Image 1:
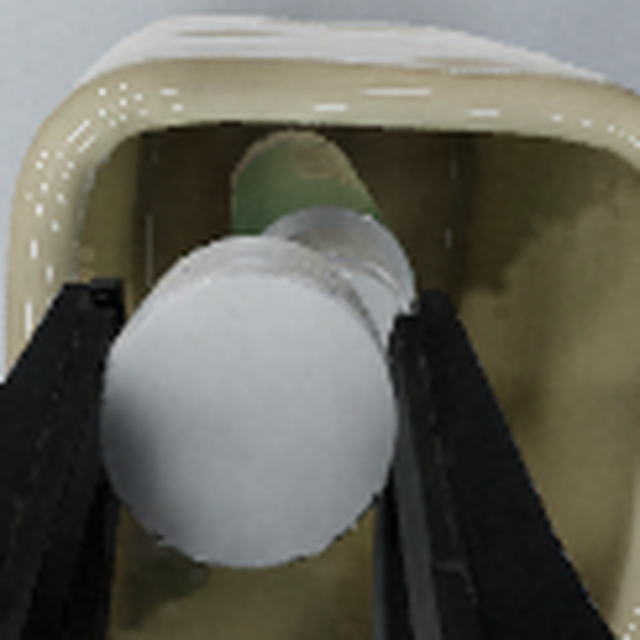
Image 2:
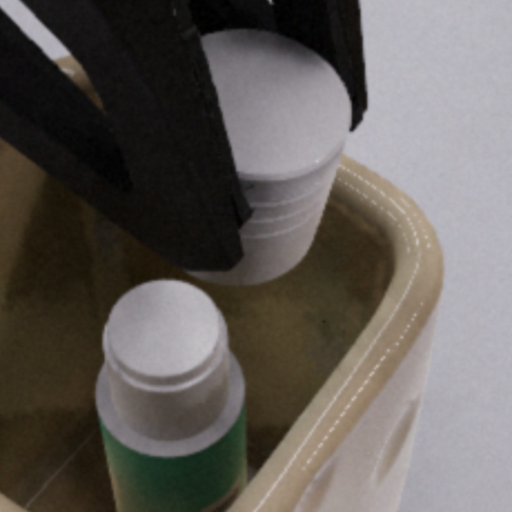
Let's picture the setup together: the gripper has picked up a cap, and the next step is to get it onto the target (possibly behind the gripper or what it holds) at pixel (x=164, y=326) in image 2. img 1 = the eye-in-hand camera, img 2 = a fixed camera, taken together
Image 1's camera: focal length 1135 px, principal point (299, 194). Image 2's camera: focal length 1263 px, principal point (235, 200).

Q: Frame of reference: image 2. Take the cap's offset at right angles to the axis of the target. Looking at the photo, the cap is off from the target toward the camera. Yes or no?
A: No
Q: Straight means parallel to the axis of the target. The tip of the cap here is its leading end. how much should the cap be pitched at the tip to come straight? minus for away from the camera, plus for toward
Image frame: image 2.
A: +2°
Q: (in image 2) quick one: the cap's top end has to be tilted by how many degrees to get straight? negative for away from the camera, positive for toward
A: -2°
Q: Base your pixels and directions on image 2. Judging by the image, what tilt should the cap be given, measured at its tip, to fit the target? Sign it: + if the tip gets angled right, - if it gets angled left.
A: 8°
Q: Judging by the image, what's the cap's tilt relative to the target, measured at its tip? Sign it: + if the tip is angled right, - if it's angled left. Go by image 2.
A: -8°
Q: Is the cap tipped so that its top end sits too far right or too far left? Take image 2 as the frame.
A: right
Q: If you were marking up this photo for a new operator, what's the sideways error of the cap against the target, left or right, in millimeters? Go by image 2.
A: Right, 10.7 mm
